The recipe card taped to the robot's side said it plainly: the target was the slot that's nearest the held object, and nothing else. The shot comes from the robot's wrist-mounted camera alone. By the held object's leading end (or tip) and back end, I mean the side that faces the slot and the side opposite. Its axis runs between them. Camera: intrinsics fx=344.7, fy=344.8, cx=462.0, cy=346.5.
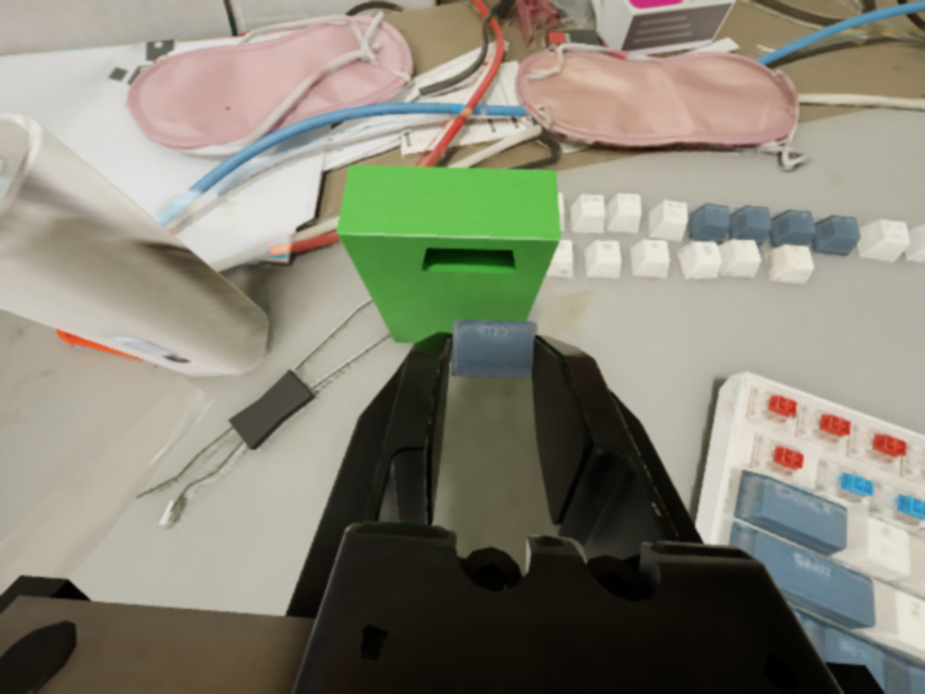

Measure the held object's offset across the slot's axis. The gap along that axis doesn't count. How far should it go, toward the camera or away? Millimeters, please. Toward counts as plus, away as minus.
+10 mm
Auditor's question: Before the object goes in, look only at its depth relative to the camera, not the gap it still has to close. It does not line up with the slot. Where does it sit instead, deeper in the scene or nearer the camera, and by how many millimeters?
Deeper in the scene, 10 mm
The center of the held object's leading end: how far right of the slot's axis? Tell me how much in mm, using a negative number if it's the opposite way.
9
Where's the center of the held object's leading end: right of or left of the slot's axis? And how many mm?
Right, 9 mm
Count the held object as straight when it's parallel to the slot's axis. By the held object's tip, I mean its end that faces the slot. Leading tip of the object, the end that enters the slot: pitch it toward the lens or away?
Away
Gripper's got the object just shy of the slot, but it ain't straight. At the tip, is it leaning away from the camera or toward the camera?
Toward
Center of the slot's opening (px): (469, 261)
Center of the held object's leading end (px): (495, 319)
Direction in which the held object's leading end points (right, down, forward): [0.02, -1.00, 0.04]
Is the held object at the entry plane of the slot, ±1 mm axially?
No
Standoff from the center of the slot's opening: 15 mm
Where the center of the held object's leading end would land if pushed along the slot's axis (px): (495, 278)
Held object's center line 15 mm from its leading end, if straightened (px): (495, 365)
